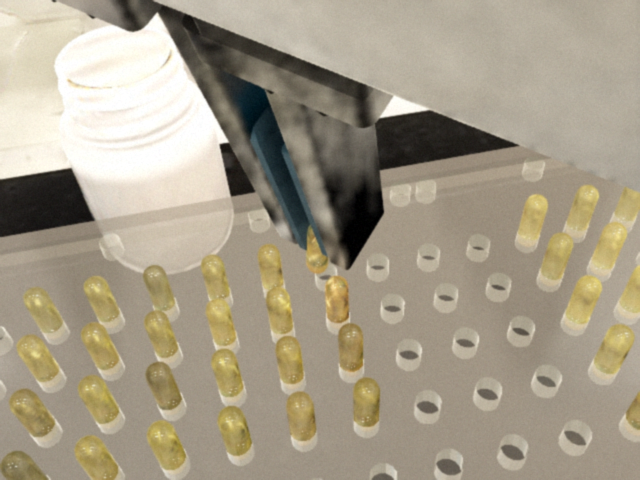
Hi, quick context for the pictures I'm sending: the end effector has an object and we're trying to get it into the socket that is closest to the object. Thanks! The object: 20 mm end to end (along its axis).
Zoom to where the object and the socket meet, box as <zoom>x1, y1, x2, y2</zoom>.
<zoom>280, 220, 380, 320</zoom>
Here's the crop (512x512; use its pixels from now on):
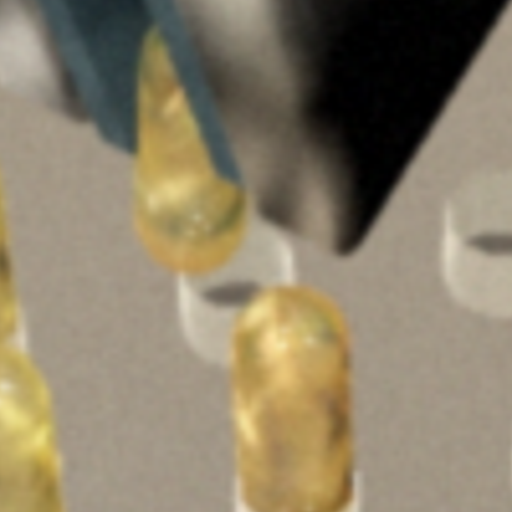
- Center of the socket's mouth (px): (235, 263)
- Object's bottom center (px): (191, 252)
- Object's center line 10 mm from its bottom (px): (193, 135)
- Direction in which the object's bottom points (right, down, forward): [-0.01, 0.64, 0.77]
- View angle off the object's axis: 37°
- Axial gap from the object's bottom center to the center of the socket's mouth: 5.4 mm
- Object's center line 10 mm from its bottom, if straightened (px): (181, 128)
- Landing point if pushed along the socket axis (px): (196, 315)

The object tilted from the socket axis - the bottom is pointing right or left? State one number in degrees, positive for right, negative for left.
-3

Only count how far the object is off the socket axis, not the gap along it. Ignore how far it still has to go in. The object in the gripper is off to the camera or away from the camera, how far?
To the camera, 3.6 mm.

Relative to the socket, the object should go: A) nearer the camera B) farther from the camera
B
